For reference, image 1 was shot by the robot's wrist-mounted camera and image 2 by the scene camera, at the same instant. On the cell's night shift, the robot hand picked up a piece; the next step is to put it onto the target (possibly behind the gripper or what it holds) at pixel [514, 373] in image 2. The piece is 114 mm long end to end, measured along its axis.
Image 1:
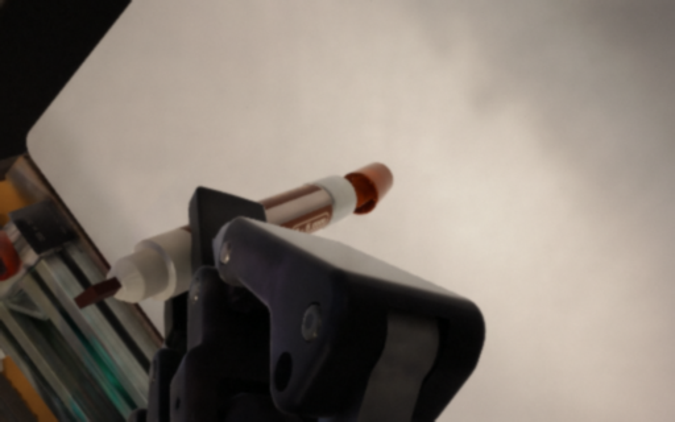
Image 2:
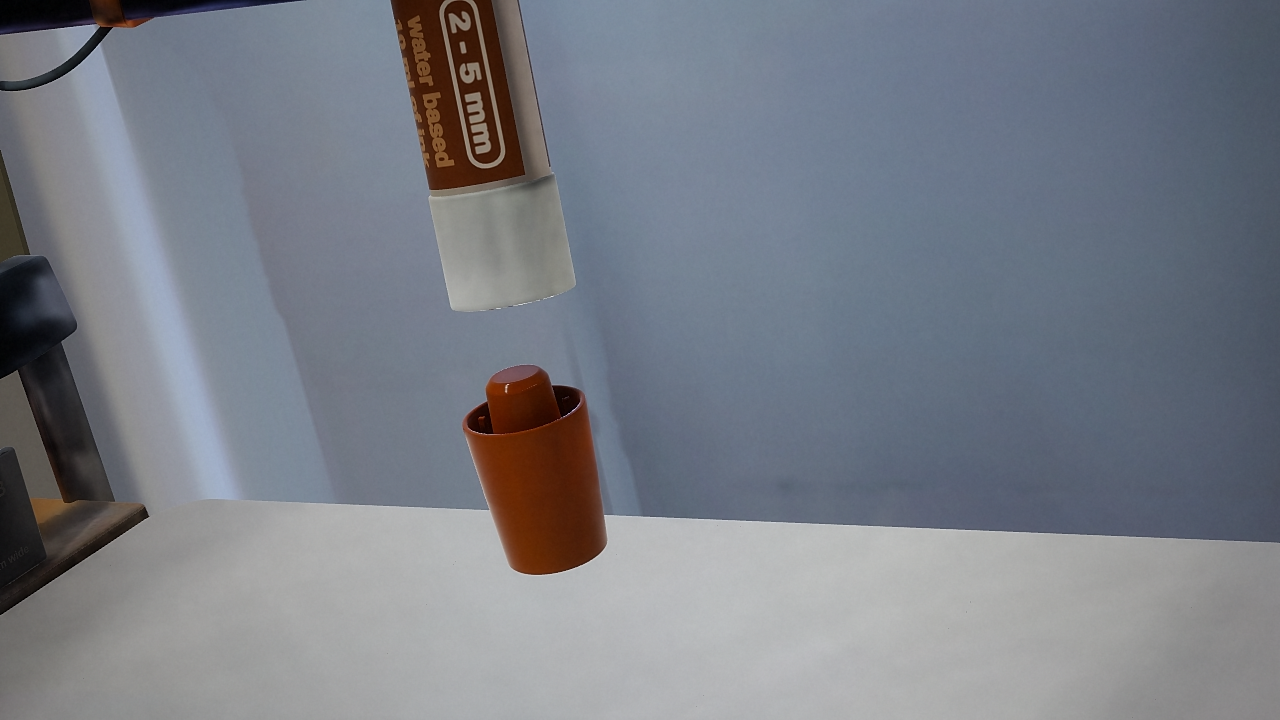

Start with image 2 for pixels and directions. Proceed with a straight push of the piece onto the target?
No. Swing the piece's back end 2.4° to the left and 8.1° toward the viewer, pivoting on its leading end. Move the piece 2.4 mm to the left and 2.8 mm toward the viewer. Then guide it straight on.
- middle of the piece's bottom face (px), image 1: (336, 197)
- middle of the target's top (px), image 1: (352, 197)
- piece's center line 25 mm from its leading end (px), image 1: (299, 212)
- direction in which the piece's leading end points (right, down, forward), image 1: [0.52, -0.23, 0.82]
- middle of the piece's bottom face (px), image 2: (513, 297)
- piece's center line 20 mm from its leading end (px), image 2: (486, 157)
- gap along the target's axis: 10.2 mm
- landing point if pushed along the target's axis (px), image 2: (530, 363)
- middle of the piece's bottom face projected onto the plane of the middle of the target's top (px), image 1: (347, 190)
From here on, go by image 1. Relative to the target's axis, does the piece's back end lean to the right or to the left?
left
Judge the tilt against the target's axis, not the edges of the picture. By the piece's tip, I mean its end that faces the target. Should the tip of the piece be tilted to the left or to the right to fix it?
The tip should be tilted to the left.
